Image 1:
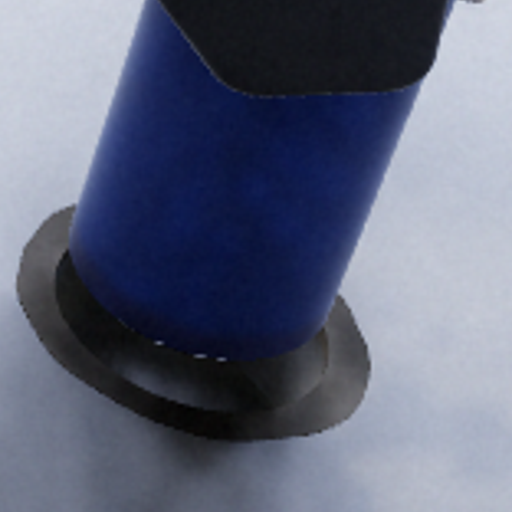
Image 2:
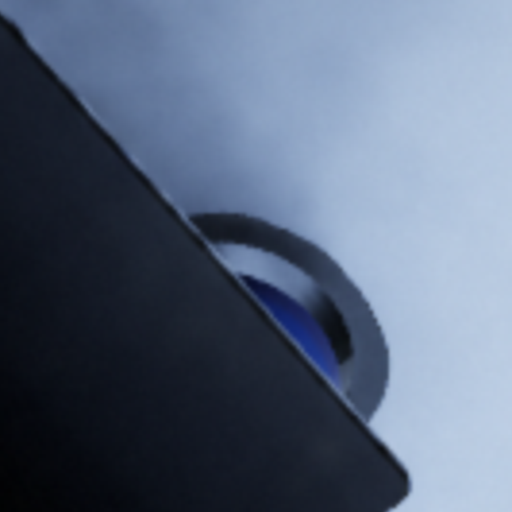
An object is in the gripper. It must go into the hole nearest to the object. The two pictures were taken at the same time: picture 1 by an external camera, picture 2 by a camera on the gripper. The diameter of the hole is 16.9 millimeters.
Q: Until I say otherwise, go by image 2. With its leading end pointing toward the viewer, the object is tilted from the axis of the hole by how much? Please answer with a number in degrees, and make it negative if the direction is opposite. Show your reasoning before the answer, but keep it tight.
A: If it were straight, the object would be seen about 38° from end-on
It's seen about 35° from end-on
Its back end leans 38 - 35 = 3° toward the viewer, so its leading end points away from the viewer
Final answer: -3
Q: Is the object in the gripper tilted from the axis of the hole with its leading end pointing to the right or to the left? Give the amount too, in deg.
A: right, 2°
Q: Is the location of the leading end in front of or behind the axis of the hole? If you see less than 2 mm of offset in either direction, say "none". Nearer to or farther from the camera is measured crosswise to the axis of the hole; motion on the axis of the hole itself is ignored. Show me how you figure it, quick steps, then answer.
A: Image 2: leading end at (229,368), hole at (234,346)
Image 1: leading end at (199,271), hole at (192,315)
Let g be the gap along the axis, d the offset away from image 2's camera, and s the offset to the right in image 2
s ≈ 0.3 mm
In image 2 it looks 1.6 mm out along the axis: 0.61 g + 0.79 d = 1.6
In image 1 it looks -0.6 mm across the axis (right is positive): 0.78 d - 0.62 s = -0.6
Solving: g = 3.3 mm, d = -0.5 mm
Final answer: none
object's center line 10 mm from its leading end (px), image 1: (246,142)
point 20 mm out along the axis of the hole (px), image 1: (299,45)
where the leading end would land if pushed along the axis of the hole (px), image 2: (240,342)
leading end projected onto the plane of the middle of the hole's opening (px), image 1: (183,312)
